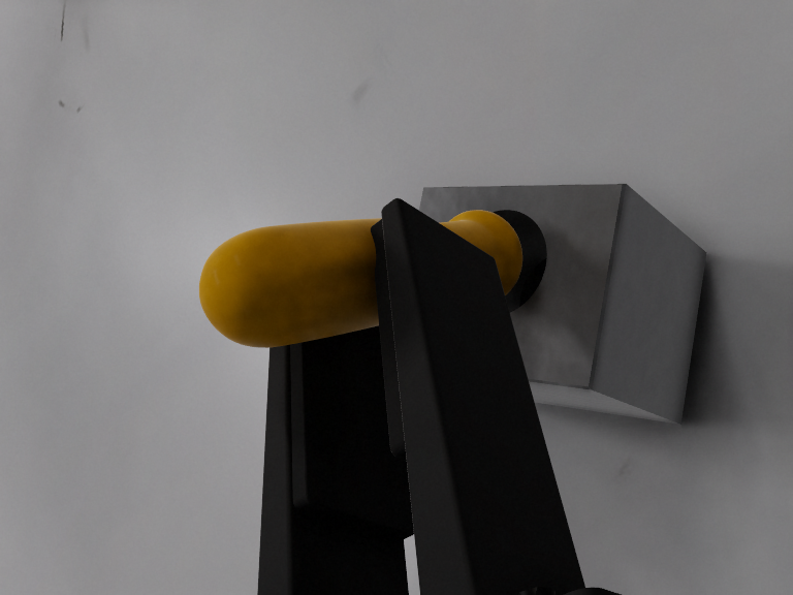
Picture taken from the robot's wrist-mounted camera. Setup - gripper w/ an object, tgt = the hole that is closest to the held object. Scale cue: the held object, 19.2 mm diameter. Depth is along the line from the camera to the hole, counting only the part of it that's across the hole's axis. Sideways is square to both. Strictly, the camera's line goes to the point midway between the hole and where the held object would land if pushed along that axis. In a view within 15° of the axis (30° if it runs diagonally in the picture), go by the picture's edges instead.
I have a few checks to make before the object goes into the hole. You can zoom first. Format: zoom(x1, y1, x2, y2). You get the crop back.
zoom(240, 0, 640, 400)
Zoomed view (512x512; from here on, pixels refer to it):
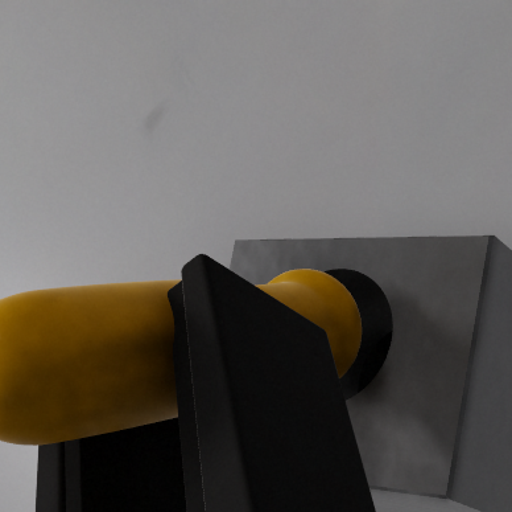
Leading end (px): (310, 328)
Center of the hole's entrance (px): (328, 336)
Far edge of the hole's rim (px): (279, 310)
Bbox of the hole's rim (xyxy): [269, 268, 392, 406]
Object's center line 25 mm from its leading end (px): (228, 340)
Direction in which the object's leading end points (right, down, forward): [0.55, -0.10, 0.83]
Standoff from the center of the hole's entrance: 5.3 mm
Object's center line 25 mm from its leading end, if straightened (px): (220, 280)
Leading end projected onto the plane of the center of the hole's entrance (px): (327, 337)
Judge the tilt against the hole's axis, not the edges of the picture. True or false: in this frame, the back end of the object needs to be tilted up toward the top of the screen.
True
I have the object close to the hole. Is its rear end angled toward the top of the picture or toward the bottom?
Bottom
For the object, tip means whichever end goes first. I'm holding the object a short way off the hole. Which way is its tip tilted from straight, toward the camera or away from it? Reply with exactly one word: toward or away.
away
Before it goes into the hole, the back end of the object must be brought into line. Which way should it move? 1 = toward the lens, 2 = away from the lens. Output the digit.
2
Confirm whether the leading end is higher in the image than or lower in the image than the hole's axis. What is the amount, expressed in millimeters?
0.3 mm lower
